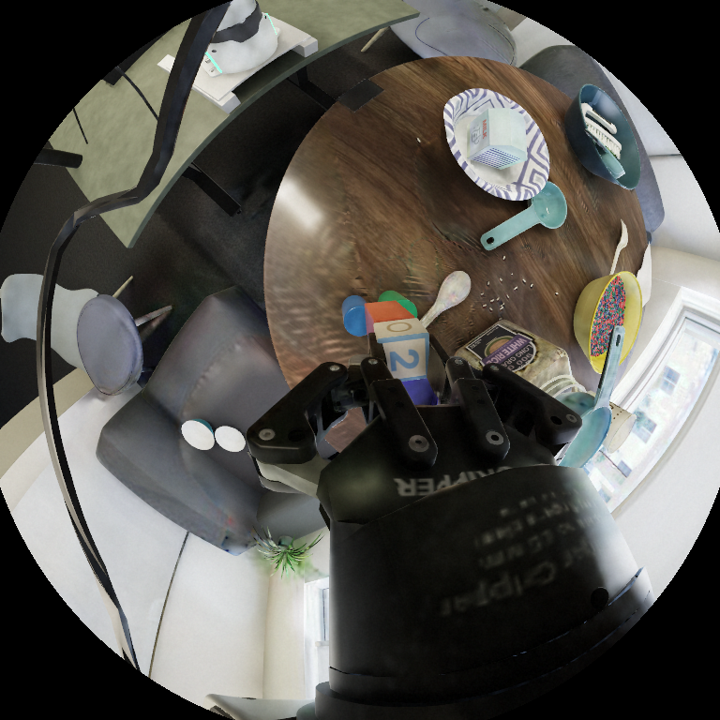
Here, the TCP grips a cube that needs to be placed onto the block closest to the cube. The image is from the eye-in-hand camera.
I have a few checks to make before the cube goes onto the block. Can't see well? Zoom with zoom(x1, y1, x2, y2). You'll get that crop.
zoom(340, 290, 440, 390)
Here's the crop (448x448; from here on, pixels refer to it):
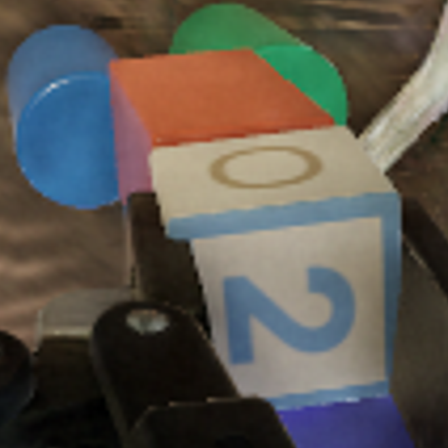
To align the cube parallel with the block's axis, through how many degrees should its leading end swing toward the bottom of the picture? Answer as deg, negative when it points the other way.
+2
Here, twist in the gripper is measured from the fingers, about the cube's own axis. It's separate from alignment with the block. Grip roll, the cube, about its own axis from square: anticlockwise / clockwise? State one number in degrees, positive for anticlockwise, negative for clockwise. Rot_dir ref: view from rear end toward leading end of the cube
+9
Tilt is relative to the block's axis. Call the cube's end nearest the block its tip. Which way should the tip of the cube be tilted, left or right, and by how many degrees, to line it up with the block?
Left, 4 degrees
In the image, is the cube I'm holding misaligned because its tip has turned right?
Yes
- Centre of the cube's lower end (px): [257, 227]
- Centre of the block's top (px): [249, 214]
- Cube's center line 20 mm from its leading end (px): [279, 280]
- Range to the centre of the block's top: 18.8 cm
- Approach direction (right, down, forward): [-0.10, -0.40, 0.91]
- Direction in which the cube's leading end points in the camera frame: [-0.02, -0.43, 0.90]
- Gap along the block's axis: 5.4 mm
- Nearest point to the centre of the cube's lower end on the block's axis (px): [257, 226]
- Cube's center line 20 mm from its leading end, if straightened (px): [290, 275]
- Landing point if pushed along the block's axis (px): [249, 216]
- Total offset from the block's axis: 0.3 mm
